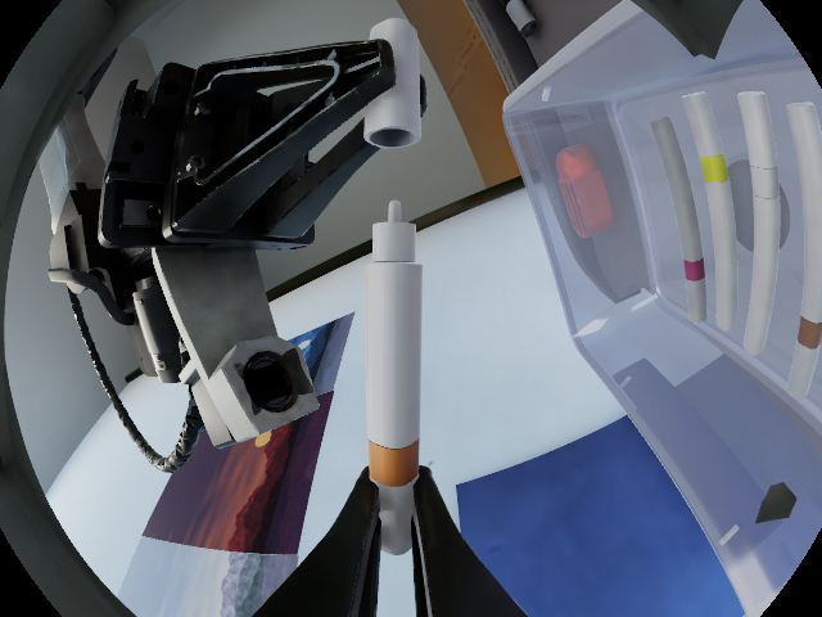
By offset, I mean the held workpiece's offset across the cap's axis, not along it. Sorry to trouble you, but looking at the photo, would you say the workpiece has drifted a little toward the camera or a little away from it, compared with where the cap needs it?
away
